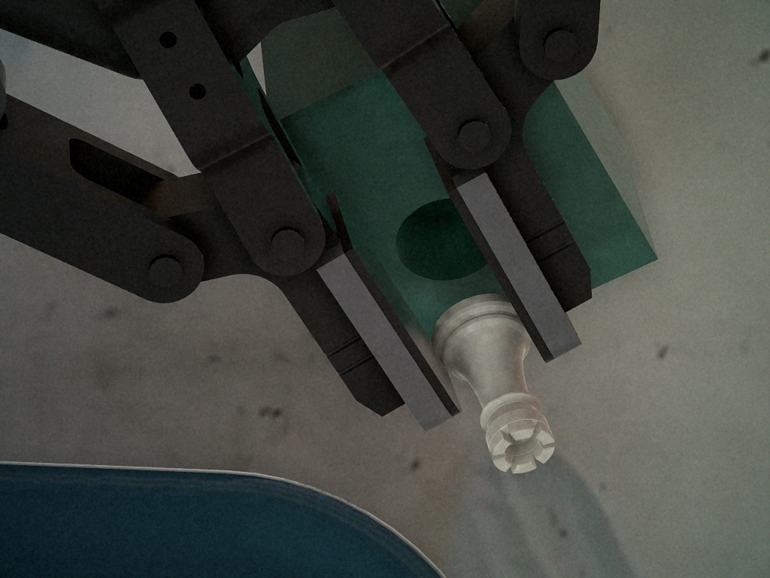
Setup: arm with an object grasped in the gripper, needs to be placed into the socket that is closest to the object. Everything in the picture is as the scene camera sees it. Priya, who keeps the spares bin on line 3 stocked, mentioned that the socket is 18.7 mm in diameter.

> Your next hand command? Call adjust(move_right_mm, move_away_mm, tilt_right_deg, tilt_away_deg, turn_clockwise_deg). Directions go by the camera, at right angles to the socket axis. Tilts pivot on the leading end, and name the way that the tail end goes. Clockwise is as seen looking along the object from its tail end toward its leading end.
adjust(-2.3, -1.9, -6, -4, 0)
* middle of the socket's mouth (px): (448, 240)
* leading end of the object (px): (479, 328)
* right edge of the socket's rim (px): (500, 229)
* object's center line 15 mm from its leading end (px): (502, 390)
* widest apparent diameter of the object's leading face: 102 px
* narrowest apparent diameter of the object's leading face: 69 px
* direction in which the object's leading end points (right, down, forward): [-0.22, -0.68, 0.70]
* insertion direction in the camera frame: [-0.10, -0.65, 0.75]
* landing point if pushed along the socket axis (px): (462, 245)
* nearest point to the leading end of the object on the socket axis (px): (464, 322)
